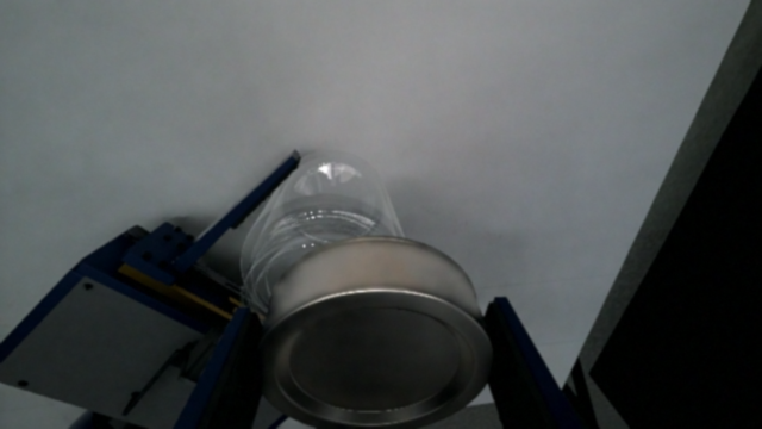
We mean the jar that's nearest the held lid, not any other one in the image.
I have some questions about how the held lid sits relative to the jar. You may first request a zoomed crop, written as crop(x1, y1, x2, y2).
crop(150, 9, 570, 429)
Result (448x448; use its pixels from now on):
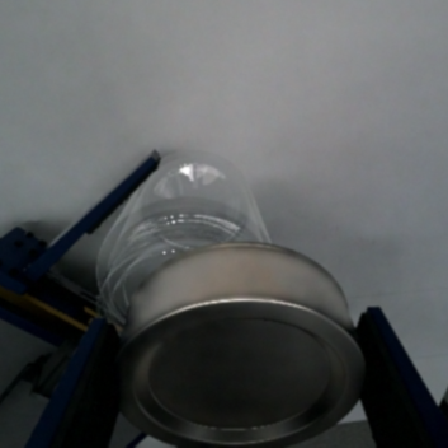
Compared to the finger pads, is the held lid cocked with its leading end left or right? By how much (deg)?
Left, 0.1°
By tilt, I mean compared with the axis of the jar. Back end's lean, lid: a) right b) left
b
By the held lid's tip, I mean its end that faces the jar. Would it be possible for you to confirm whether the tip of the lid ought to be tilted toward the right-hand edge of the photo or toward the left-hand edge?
It ought to be tilted toward the left-hand edge.
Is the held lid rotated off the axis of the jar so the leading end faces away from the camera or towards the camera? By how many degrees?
Towards, 2.1°
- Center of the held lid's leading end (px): (239, 331)
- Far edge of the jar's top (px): (190, 377)
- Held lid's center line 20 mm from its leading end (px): (240, 391)
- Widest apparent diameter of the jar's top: 177 px
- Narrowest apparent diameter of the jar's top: 128 px
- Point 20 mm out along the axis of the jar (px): (182, 374)
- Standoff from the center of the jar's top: 6 mm
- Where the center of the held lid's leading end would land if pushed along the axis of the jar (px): (237, 317)
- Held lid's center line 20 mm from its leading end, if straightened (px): (246, 389)
